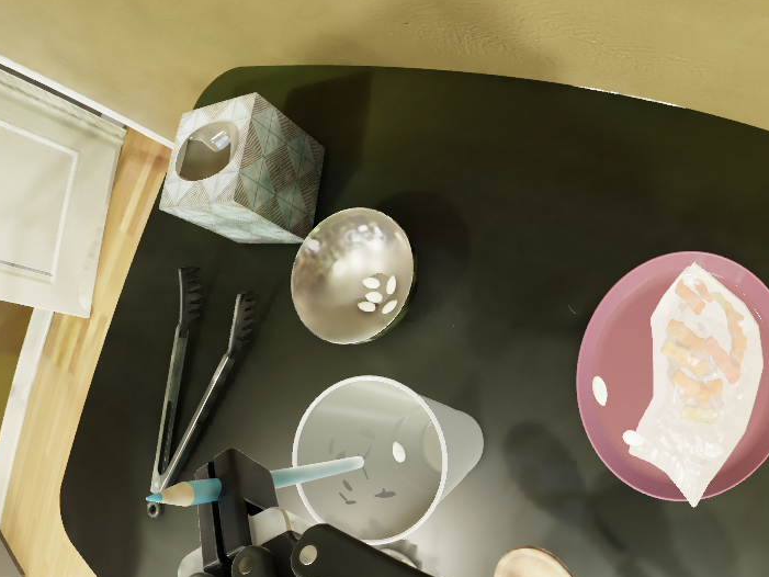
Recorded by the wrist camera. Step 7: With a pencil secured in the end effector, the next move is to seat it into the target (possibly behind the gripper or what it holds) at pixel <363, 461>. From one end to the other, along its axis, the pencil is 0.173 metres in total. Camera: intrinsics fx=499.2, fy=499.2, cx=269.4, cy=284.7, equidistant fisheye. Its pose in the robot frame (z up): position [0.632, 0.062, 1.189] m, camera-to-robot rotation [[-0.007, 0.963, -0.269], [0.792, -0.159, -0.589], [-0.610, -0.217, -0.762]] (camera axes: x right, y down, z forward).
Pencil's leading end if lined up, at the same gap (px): (358, 462)
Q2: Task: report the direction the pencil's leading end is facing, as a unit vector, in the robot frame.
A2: [0.02, -0.18, -0.98]
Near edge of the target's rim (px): (441, 445)
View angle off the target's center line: 27.4 deg
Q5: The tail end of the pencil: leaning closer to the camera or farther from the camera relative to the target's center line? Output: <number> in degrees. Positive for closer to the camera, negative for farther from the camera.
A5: 10.5
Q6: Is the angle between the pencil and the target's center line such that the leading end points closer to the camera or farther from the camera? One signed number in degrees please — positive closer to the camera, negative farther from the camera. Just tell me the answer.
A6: -10.5
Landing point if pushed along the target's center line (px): (363, 461)
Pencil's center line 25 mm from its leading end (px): (344, 465)
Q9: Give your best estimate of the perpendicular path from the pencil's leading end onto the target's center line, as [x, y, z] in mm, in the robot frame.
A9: [0.0, 0.1, 0.0]
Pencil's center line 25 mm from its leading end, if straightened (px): (336, 466)
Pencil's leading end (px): (358, 462)
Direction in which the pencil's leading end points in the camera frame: [0.46, 0.26, 0.85]
